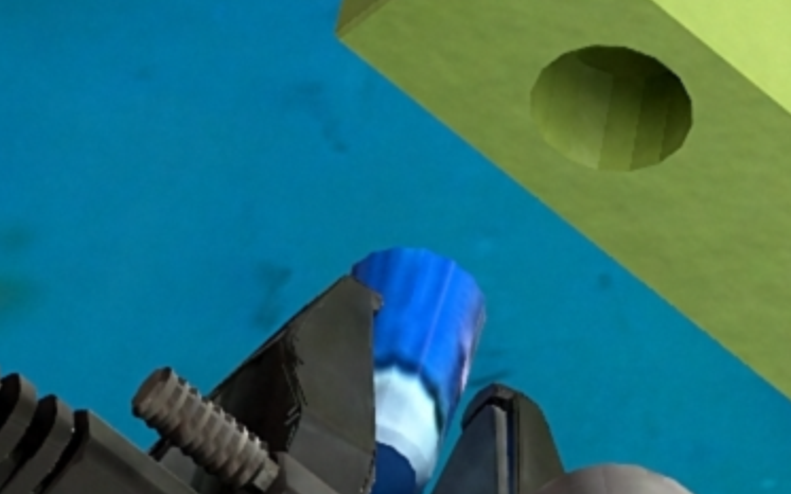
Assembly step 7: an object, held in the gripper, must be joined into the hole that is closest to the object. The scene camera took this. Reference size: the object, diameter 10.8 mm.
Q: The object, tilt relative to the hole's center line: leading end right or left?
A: Right
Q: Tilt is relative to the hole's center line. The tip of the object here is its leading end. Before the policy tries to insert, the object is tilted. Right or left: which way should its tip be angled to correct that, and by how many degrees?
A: Left, 3 degrees
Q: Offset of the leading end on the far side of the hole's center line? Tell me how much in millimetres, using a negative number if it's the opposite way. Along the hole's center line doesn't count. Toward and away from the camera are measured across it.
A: 5.5
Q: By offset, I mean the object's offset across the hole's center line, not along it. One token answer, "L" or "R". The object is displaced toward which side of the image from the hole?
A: L
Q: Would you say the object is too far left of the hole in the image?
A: Yes
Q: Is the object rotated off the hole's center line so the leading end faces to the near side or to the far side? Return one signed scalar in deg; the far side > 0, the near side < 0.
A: -3
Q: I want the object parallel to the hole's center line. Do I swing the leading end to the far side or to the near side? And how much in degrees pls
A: 3° to the far side
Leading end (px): (415, 296)
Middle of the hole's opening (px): (611, 108)
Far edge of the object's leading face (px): (406, 347)
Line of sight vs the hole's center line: 40°
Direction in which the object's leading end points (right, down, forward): [0.16, -0.69, 0.70]
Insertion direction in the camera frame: [0.11, -0.67, 0.74]
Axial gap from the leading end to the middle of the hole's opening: 19.0 mm
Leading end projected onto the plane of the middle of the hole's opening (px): (448, 133)
